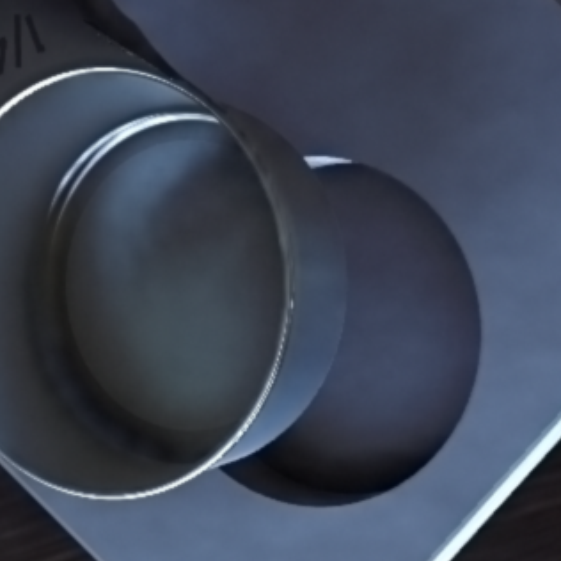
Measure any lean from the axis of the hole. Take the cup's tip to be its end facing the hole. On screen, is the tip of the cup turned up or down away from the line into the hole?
down

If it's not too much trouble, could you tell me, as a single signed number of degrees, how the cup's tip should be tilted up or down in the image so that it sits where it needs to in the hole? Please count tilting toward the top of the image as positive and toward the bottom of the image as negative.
+2°

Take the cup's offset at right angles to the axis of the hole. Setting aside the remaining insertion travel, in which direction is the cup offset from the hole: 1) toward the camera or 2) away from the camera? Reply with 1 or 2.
2

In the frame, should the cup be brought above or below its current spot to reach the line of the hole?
Below

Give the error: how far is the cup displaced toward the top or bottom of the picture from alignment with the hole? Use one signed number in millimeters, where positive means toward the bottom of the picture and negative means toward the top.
-9 mm

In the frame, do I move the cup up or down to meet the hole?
down

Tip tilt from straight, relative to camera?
4° toward the camera.
